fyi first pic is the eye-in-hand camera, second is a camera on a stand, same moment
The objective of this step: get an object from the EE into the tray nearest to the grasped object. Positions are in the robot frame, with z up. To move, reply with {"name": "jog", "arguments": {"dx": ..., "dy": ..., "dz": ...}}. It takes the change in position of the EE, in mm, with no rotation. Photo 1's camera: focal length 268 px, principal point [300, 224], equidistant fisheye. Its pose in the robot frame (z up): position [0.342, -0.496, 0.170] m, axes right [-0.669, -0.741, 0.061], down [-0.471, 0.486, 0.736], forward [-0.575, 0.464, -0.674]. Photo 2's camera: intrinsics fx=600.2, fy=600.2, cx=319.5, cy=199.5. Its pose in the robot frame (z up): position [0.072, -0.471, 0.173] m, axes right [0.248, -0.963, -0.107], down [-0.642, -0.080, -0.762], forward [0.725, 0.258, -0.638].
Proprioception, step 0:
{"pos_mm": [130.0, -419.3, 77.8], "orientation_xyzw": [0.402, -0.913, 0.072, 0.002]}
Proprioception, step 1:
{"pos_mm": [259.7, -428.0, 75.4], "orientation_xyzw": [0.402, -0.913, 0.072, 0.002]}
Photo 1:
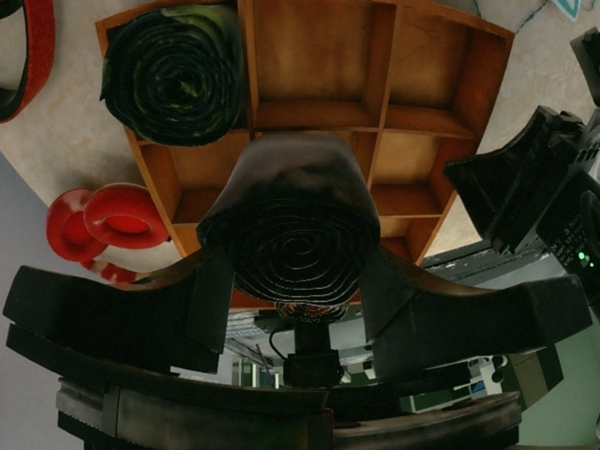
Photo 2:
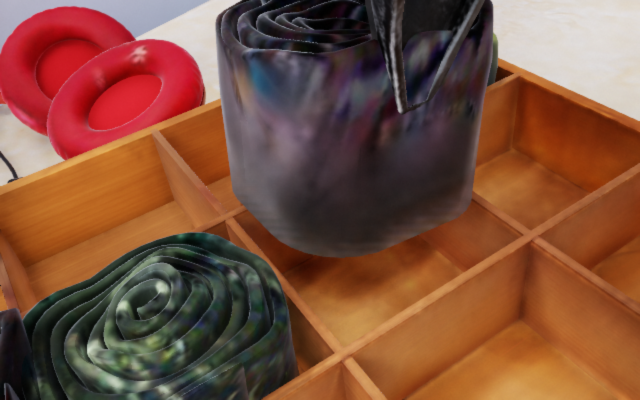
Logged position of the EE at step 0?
[130.0, -419.3, 77.8]
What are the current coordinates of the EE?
[259.7, -428.0, 75.4]
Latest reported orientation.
[0.402, -0.913, 0.072, 0.002]
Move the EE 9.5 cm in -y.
{"name": "jog", "arguments": {"dx": 0.0, "dy": -95.0, "dz": 0.0}}
